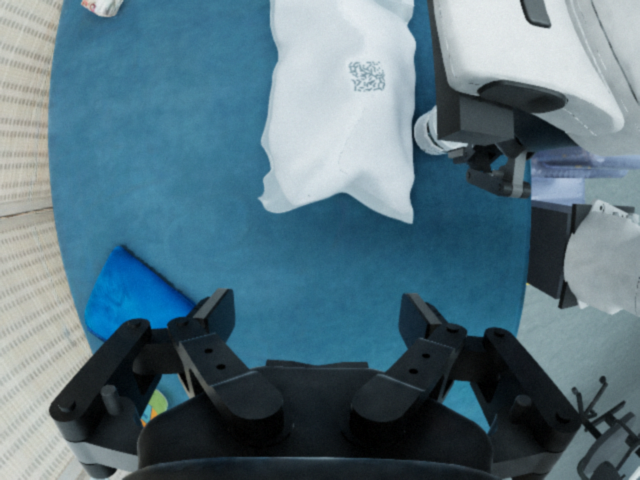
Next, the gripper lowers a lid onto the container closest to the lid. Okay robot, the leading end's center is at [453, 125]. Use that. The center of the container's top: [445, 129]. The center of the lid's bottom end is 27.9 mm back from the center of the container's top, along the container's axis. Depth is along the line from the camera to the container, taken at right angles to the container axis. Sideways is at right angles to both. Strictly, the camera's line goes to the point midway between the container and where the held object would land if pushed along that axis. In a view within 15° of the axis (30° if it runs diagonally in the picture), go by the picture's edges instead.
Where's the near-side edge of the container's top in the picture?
[427, 136]
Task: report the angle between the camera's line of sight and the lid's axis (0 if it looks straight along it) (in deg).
26.1°
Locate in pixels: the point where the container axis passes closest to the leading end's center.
[456, 125]
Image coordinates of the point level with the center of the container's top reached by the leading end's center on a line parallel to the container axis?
[442, 129]
